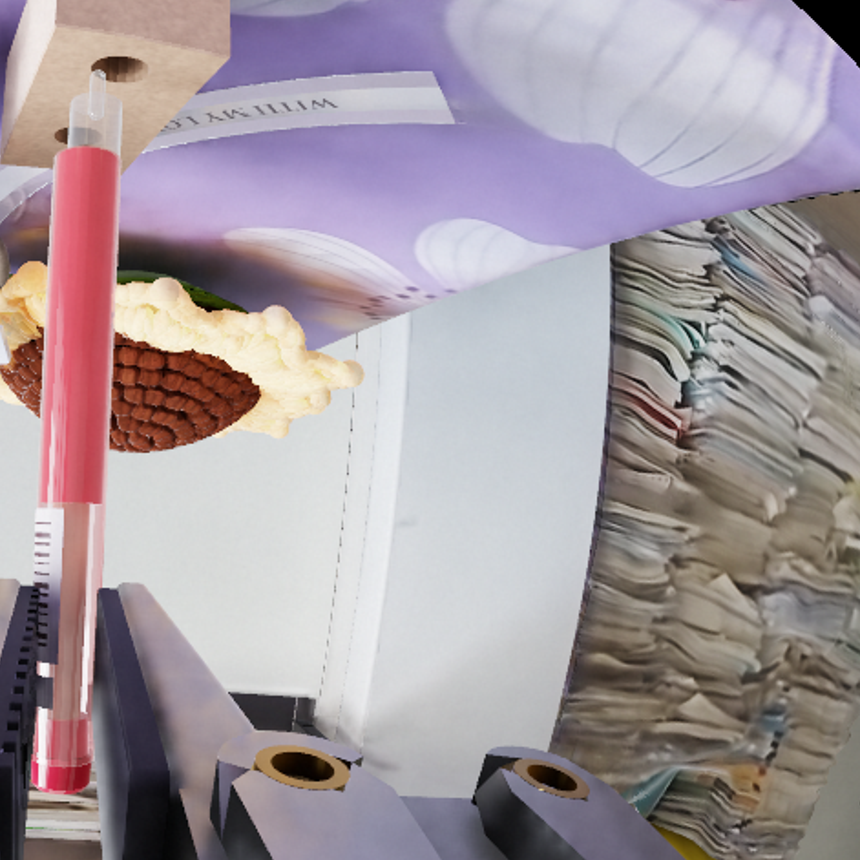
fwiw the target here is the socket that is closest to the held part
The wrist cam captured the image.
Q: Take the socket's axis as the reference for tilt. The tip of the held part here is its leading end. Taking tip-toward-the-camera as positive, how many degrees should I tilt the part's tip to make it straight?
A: 4 degrees
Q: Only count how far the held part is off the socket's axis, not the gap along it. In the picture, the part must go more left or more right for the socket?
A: More right
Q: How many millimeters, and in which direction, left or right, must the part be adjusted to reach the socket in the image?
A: 4 mm, right
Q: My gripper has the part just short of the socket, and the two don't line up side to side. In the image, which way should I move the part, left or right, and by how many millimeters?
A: Right, 4 mm
